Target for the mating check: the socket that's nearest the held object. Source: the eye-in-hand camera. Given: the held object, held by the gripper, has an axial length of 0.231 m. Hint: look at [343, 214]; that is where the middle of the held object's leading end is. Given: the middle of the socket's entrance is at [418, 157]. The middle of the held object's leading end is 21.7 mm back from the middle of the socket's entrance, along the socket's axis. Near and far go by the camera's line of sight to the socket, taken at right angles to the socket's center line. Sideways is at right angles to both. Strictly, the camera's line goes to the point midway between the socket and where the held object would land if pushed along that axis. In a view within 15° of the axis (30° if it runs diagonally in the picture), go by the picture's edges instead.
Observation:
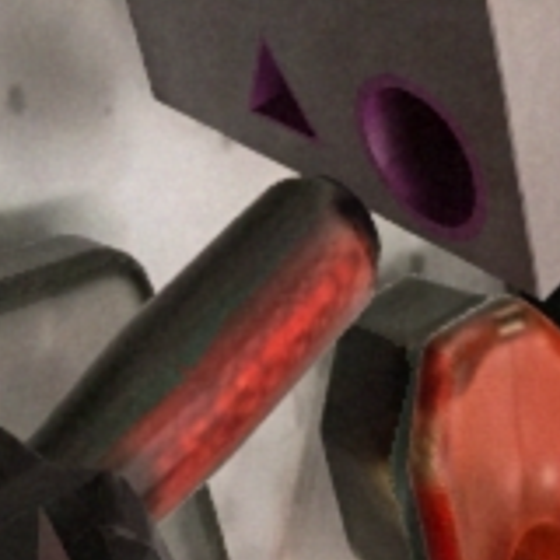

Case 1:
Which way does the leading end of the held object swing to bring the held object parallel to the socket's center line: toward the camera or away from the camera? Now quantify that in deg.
toward, 2 degrees
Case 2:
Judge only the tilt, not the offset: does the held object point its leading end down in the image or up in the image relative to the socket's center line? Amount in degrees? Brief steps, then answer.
Leading end at [343, 214]
50 mm back along its center line: [173, 406]
If it were straight, that would be at [141, 363]
The difference has a component of 53.3 px down in the image
At about 6.1 px/mm, that's 53.3 / 6.1 = 8.7 mm
Its back end leans asin(8.7 / 50) = 10° that way, so its leading end points up in the image
Answer: up, 10 degrees
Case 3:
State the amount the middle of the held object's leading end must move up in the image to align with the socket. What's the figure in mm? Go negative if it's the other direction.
0.5
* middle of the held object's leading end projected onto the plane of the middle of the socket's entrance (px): [413, 163]
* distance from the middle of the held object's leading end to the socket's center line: 3.0 mm
